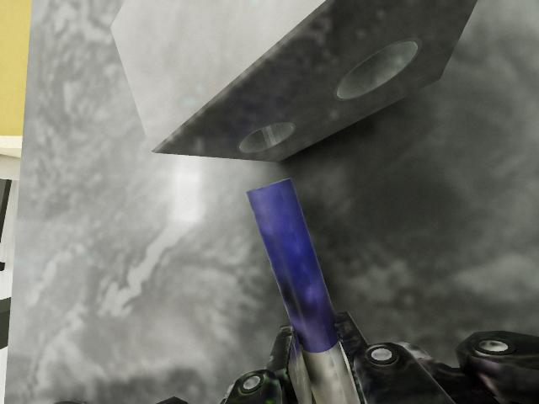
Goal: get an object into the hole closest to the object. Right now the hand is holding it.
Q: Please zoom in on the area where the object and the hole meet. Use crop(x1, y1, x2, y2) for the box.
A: crop(130, 60, 420, 350)
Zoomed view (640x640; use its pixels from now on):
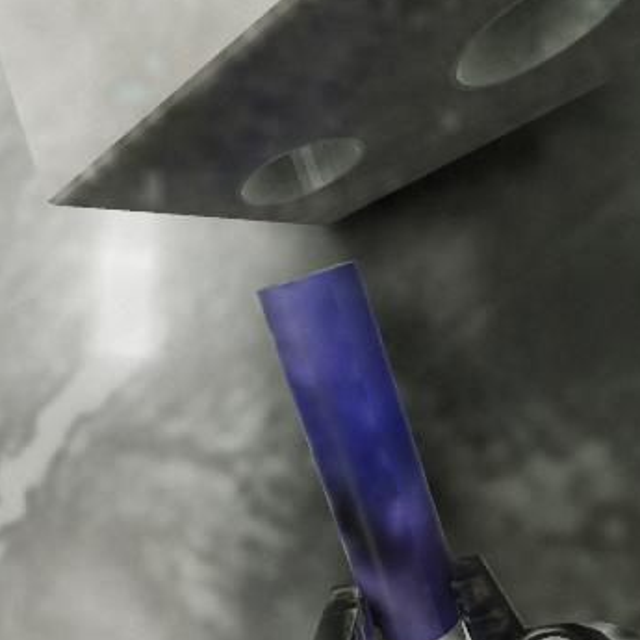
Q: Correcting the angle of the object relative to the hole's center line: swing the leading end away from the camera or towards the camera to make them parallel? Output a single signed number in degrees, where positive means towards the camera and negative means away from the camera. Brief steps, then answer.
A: Leading end at (304, 272)
50 mm back along its center line: (399, 540)
If it were straight, that would be at (409, 561)
The difference has a component of 20.3 px away from the camera
At about 2.81 px/mm, that's 20.3 / 2.81 = 7.2 mm
Its tail end leans asin(7.2 / 50) = 8° that way, so its leading end points towards the camera
So: -8
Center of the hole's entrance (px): (301, 175)
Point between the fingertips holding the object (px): (420, 628)
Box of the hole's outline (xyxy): [241, 140, 360, 203]
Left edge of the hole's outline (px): (242, 197)
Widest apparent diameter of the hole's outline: 126 px
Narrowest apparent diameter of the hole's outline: 44 px
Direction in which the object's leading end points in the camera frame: [-0.33, -0.94, -0.08]
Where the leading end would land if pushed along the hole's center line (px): (273, 187)
